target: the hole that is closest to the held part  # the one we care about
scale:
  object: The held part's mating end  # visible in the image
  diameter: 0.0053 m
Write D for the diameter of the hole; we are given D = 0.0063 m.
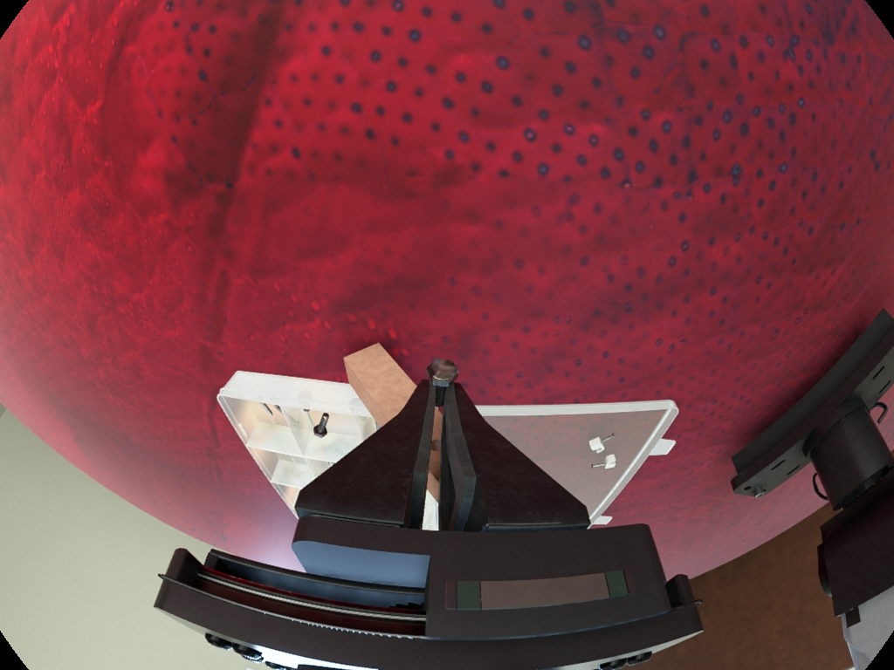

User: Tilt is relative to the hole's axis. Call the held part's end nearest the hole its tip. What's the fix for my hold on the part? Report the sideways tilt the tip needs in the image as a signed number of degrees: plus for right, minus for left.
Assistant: 4.0°

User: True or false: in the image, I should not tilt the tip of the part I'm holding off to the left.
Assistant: True

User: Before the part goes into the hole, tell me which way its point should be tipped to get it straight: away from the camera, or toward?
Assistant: Toward

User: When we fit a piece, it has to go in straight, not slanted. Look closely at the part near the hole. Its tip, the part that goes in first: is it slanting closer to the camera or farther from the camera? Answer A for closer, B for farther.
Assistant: B

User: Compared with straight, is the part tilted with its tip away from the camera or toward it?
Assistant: It's tilted with its tip away from the camera.

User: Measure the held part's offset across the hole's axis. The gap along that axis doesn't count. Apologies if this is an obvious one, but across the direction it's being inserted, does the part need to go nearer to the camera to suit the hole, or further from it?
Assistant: nearer
